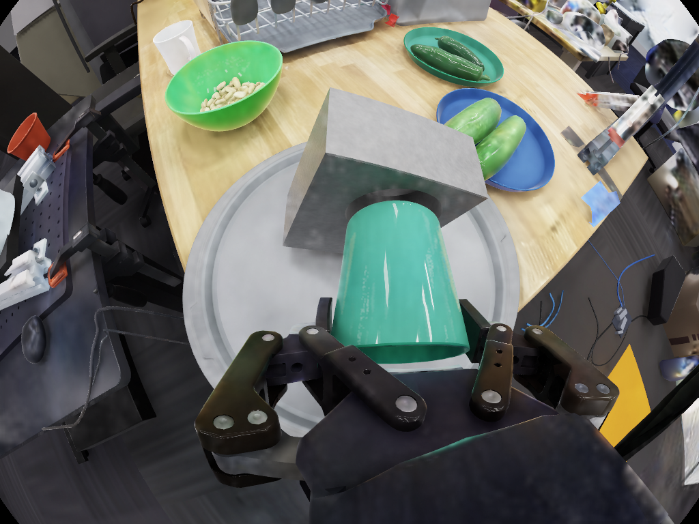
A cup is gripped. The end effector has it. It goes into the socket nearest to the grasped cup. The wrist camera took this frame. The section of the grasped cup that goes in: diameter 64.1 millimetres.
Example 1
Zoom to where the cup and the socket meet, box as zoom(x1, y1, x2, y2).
zoom(230, 140, 550, 460)
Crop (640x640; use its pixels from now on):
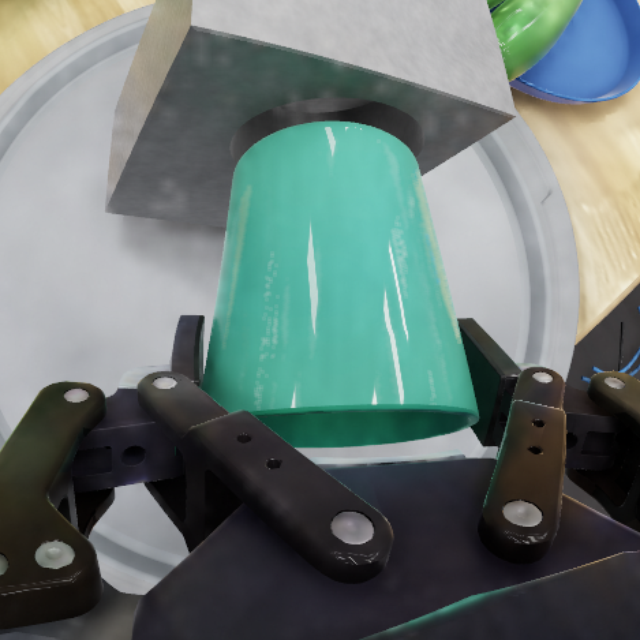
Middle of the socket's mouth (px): [327, 149]
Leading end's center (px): [327, 169]
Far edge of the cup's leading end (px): [329, 210]
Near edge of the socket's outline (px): [324, 97]
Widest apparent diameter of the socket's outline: 194 px
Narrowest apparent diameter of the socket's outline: 89 px
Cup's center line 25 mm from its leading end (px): [330, 240]
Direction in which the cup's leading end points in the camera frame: [0.03, -0.91, 0.42]
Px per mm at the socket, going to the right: 3.0
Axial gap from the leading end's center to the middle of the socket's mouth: 11.0 mm
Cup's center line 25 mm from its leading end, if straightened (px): [331, 244]
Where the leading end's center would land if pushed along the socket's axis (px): [325, 139]
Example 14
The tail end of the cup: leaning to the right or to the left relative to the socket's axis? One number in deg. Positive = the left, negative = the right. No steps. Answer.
0
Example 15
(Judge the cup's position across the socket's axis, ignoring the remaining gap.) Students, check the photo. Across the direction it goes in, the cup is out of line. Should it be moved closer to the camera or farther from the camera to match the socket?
Farther
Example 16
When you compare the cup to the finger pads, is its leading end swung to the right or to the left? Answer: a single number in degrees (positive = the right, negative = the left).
1
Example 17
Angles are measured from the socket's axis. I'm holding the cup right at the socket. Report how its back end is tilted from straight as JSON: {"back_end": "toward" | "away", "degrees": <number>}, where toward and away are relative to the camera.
{"back_end": "toward", "degrees": 8}
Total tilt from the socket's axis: 8 degrees
